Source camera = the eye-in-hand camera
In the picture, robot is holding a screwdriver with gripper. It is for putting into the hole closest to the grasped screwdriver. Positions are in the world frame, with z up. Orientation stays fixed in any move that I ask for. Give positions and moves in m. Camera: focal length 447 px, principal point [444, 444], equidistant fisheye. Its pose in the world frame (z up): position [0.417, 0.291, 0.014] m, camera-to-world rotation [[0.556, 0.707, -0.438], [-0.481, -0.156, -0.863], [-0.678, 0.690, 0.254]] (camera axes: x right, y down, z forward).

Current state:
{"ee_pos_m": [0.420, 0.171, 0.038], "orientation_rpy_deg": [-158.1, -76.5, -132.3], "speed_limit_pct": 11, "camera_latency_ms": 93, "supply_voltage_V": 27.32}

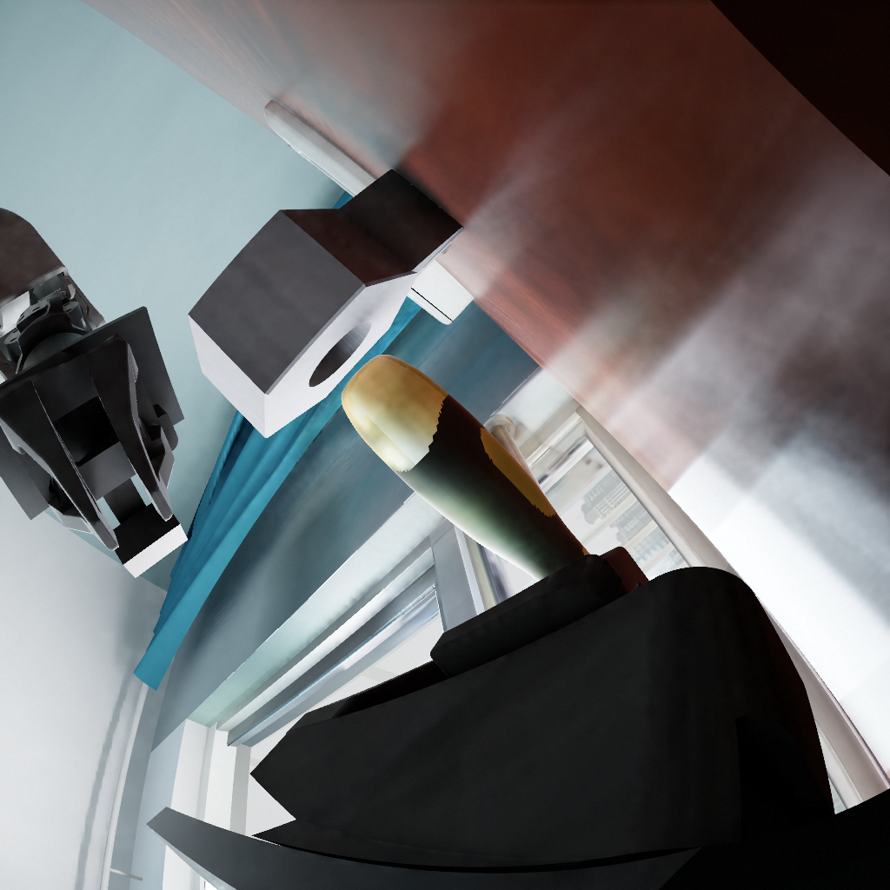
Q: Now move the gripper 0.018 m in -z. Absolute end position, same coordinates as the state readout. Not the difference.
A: [0.420, 0.171, 0.020]
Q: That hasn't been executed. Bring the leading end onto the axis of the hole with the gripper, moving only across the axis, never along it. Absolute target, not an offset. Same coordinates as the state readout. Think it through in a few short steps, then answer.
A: Now at [0.420, 0.171, 0.038]
Move by [-0.002, -0.003, 0.001]
x: 0.420 - 0.002 = 0.418
y: 0.171 - 0.003 = 0.168
z: 0.038 + 0.001 = 0.039
Answer: [0.418, 0.168, 0.039]
